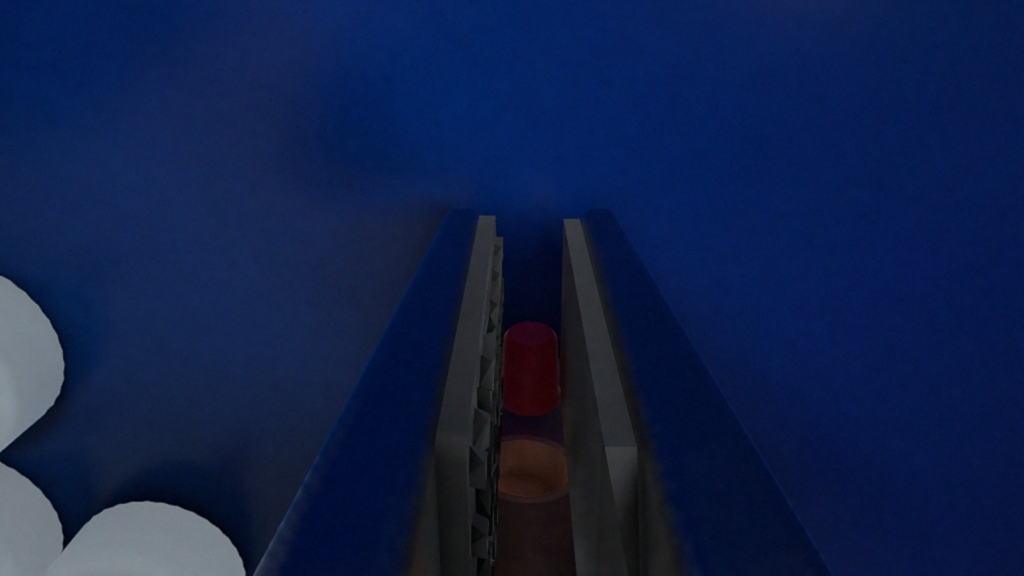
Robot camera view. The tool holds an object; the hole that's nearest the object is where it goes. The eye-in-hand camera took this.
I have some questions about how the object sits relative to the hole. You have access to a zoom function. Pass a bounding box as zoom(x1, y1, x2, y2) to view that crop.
zoom(430, 300, 680, 550)
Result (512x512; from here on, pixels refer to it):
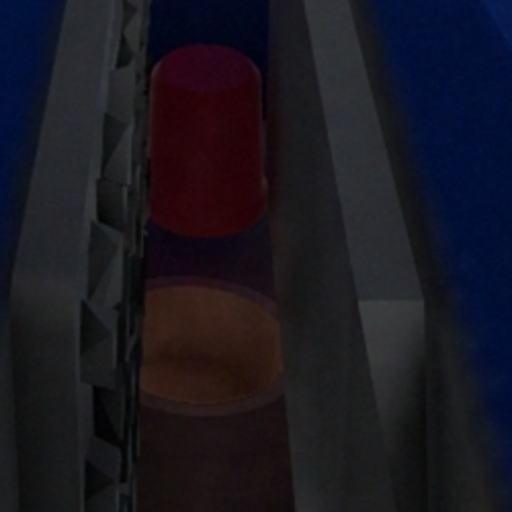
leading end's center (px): (204, 199)
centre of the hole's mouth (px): (194, 341)
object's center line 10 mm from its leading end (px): (205, 67)
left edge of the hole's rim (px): (101, 332)
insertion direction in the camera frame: [-0.06, 0.92, 0.38]
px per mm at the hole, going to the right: 16.1
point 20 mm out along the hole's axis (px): (218, 50)
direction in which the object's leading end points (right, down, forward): [0.00, 0.89, 0.45]
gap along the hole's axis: 0.0054 m
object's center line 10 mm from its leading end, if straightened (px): (215, 62)
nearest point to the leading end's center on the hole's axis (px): (200, 267)
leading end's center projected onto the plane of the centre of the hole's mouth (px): (199, 268)
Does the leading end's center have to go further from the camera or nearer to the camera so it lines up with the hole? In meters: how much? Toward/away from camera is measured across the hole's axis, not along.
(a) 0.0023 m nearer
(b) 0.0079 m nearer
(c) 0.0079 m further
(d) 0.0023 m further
b
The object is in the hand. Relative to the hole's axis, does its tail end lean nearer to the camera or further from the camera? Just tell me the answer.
nearer
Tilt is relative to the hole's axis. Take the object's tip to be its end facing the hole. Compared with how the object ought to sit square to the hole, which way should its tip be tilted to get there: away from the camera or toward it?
Toward it
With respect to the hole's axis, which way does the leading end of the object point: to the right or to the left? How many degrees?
right, 3°
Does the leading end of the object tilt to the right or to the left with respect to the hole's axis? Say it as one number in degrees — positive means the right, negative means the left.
3
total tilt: 6°
